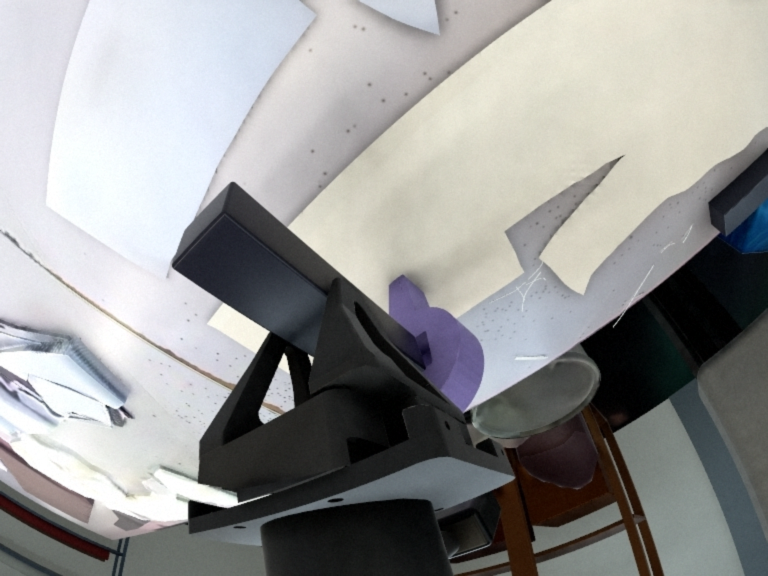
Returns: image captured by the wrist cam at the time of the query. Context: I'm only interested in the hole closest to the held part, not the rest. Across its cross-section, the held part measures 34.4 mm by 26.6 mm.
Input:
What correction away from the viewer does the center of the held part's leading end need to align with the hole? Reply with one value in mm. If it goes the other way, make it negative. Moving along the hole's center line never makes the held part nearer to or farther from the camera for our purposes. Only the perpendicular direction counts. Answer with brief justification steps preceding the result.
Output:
Leading end at [398, 365], hole at [407, 359]
Gap along the axis ≈ 6.5 mm
Pushed straight in, it lands at [405, 370]
Its miss has a component of 3.8 px toward the viewer
Scale that way ≈ 0.98 px/mm
Offset = 3.8 / 0.98 = 3.9 mm
Answer: +3.9

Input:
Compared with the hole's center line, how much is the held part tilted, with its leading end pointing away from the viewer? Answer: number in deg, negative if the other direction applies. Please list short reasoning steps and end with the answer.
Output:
If it were straight, the held part would be seen about 52° from end-on
It's seen about 40° from end-on
Its tail end leans 52 - 40 = 12° toward the viewer, so its leading end points away from the viewer
Answer: +12

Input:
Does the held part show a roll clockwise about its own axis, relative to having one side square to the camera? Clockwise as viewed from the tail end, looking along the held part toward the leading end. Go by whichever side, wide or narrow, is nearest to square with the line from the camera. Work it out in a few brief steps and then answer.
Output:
Across its leading end, its midline runs from [376, 378] to [421, 352]
Square to the camera, that would run from [382, 388] to [413, 343]
So it's rolled about 32° clockwise
Answer: yes
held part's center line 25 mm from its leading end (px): [375, 350]
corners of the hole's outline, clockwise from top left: [385, 357], [425, 330], [432, 362], [388, 389]
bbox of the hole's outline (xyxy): [385, 330, 432, 389]
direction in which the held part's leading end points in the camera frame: [0.56, 0.51, 0.65]
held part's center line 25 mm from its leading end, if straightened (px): [370, 347]
